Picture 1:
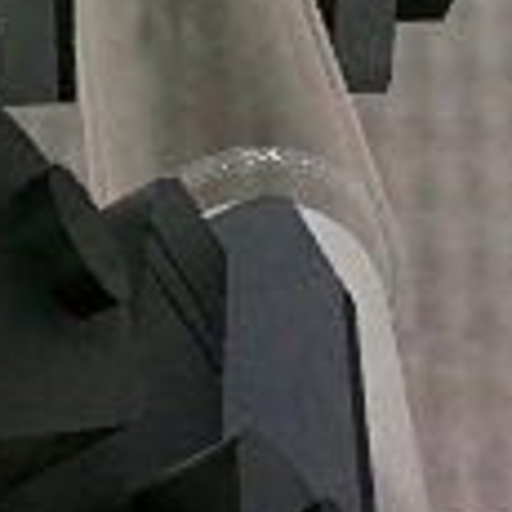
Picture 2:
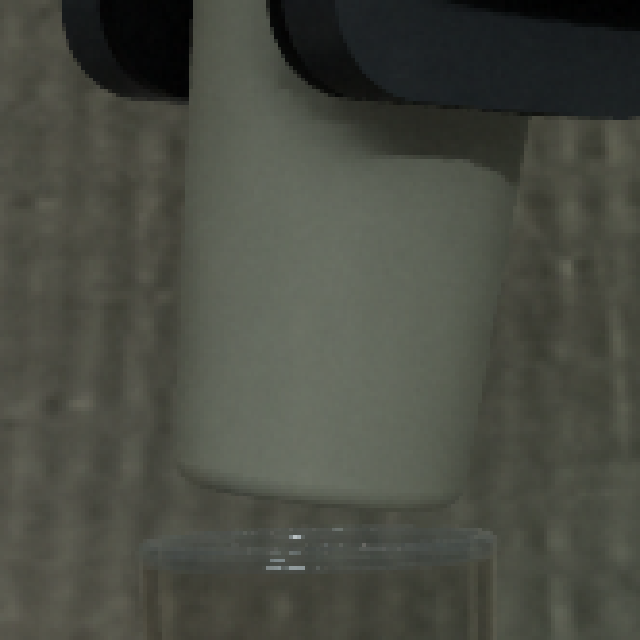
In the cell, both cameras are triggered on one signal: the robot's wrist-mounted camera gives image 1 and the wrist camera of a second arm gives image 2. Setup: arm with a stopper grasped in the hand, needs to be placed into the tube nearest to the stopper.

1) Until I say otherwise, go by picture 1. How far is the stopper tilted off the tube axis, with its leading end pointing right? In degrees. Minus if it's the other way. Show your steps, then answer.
Leading end at [261, 310]
10 mm back along its center line: [258, 384]
If it were straight, that would be at [279, 390]
The difference has a component of 19.1 px left
At about 16.6 px/mm, that's 19.1 / 16.6 = 1.2 mm
Its back end leans asin(1.2 / 10) = 7° that way, so its leading end points right
Answer: +7
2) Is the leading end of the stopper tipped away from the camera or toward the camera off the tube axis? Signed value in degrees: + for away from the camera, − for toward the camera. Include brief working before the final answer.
Leading end at [261, 310]
10 mm back along its center line: [258, 384]
If it were straight, that would be at [279, 390]
The difference has a component of 10.4 px toward the camera
At about 14.37 px/mm, that's 10.4 / 14.37 = 0.7 mm
Its back end leans asin(0.7 / 10) = 4° that way, so its leading end points away from the camera
Answer: +4
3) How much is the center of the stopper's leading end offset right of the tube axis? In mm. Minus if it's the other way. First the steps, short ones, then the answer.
Leading end at [261, 310], tube at [257, 293]
Gap along the axis ≈ 2.4 mm
Pushed straight in, it lands at [257, 292]
Its miss has a component of 0.7 px left
Scale that way ≈ 15.38 px/mm
Offset = 0.7 / 15.38 = 0.0 mm
Answer: 0.0
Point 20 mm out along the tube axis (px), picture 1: [296, 459]
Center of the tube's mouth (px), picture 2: [316, 537]
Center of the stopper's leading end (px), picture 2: [316, 494]
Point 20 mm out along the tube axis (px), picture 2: [309, 166]
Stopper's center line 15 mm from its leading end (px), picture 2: [347, 216]
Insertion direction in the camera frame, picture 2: [0.03, 0.98, 0.20]
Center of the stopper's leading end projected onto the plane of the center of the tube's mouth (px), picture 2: [317, 537]
